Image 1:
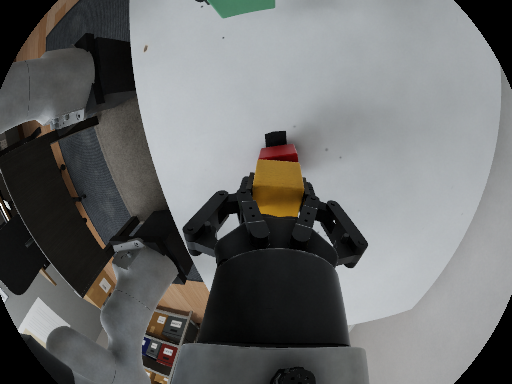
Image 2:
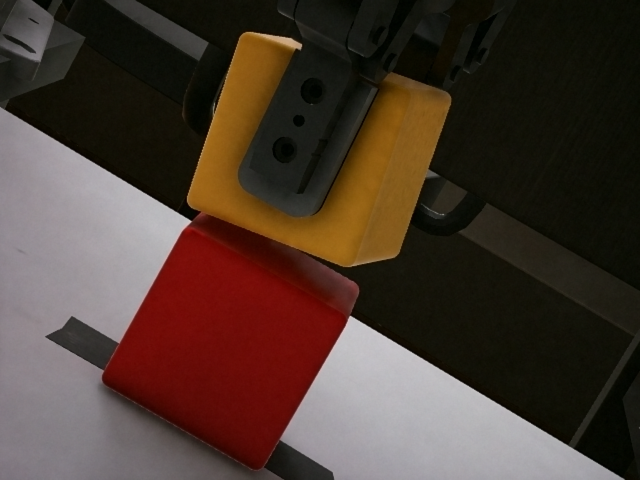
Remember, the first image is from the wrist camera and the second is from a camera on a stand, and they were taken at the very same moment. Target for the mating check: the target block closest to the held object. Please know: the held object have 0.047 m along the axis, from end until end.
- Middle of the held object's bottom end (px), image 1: (277, 177)
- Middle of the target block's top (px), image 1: (280, 175)
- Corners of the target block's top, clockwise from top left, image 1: (257, 159), (297, 153), (301, 189), (264, 194)
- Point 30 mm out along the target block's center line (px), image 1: (280, 186)
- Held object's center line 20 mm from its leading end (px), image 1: (276, 188)
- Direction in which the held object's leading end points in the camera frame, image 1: [0.10, -0.65, 0.76]
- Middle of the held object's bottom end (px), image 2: (293, 233)
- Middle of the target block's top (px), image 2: (277, 256)
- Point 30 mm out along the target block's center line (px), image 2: (334, 157)
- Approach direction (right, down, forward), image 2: [-0.49, 0.85, 0.18]
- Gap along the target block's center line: 6.5 mm
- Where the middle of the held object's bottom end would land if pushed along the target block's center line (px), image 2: (281, 254)
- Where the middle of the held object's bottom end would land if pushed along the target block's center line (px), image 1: (276, 175)

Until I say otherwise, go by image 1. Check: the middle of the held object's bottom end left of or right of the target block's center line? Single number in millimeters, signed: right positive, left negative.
-4.0

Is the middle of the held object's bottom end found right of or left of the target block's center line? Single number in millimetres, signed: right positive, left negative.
-4.0

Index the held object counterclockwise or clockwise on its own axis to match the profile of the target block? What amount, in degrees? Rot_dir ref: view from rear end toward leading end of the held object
14 deg counterclockwise

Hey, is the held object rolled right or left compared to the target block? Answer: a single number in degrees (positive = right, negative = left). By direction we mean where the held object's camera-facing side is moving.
14

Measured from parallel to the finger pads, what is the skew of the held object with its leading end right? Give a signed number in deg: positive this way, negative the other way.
0

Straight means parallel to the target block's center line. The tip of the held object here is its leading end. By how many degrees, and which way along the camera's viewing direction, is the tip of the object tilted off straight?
11° toward the camera

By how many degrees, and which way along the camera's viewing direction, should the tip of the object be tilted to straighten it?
11° away from the camera

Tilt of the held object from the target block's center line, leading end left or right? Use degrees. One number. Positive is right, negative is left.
1

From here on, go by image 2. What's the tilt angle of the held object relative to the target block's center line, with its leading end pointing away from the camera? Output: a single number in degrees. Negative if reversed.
-2

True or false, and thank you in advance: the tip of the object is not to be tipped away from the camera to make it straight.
False
